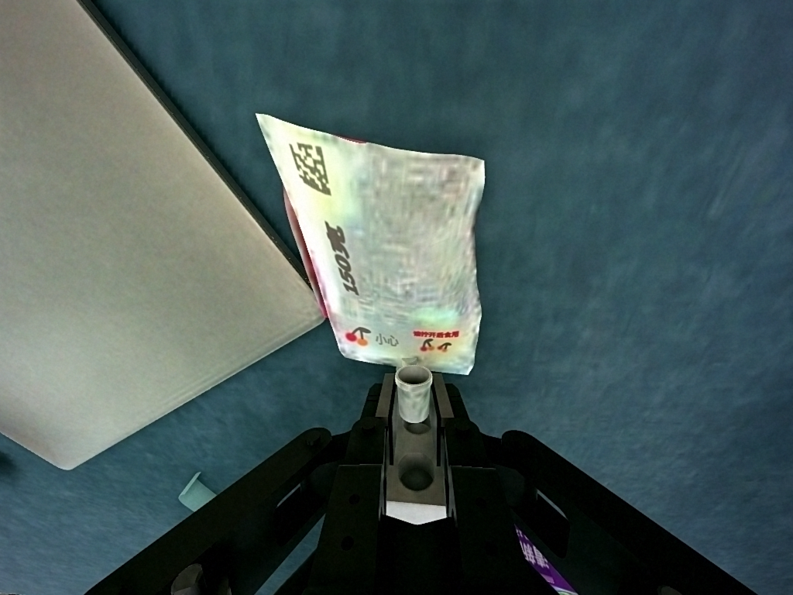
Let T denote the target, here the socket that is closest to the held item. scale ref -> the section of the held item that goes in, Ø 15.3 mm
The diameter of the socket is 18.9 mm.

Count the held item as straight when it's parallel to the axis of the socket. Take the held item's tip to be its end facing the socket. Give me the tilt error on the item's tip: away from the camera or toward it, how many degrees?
Toward the camera, 7°

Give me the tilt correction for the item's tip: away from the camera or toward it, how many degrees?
Away from the camera, 7°

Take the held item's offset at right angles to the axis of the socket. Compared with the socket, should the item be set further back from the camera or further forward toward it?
Further forward
